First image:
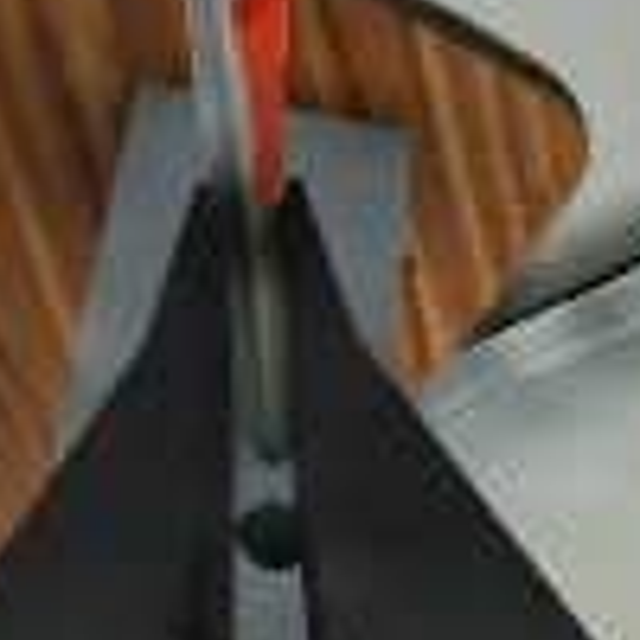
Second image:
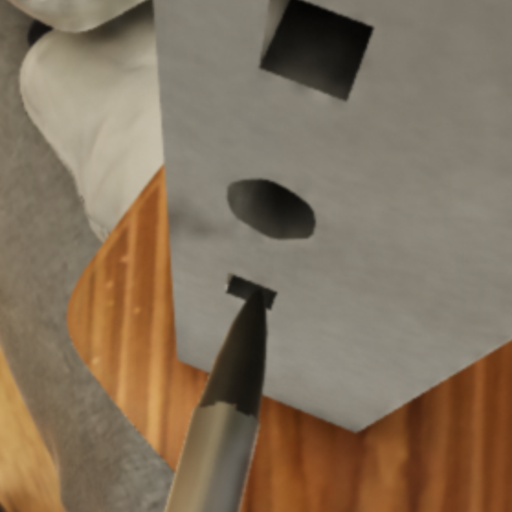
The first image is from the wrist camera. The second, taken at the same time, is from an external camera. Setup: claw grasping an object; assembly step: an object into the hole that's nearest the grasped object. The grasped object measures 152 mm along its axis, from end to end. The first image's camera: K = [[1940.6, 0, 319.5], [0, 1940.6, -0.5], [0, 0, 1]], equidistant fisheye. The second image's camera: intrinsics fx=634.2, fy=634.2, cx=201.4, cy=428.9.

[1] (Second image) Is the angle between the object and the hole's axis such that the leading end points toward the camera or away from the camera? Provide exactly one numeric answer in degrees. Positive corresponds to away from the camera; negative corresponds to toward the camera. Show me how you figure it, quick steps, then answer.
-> If it were straight, the object would be seen about 68° from end-on
It's seen about 55° from end-on
Its back end leans 68 - 55 = 13° toward the camera, so its leading end points away from the camera
Final answer: 13
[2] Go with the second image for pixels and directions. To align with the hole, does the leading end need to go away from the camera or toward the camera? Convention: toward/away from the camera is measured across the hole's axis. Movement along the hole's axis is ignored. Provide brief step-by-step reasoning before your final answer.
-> The second image: leading end at (258, 292), hole at (270, 211)
The first image: leading end at (274, 463), hole at (275, 535)
Let g be the gap along the axis, d the offset away from the second image's camera, and s the offset to the right in the second image
s ≈ 2.6 mm
In the second image it looks 9.8 mm out along the axis: 0.88 g + 0.48 d - 0.01 s = 9.8
In the first image it looks 10.3 mm out along the axis: 0.5 g + 0.86 d - 0.04 s = 10.3
Solving: g = 6.7 mm, d = 8.2 mm
Final answer: Toward
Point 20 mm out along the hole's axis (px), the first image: (294, 467)
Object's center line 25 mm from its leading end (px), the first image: (268, 401)
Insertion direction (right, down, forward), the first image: [-0.15, 0.70, 0.70]
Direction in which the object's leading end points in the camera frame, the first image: [0.01, 0.56, 0.83]
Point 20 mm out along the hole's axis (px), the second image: (207, 360)
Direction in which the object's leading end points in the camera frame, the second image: [0.24, -0.90, 0.37]
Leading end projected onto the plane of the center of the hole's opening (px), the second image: (277, 248)
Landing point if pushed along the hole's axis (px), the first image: (268, 486)
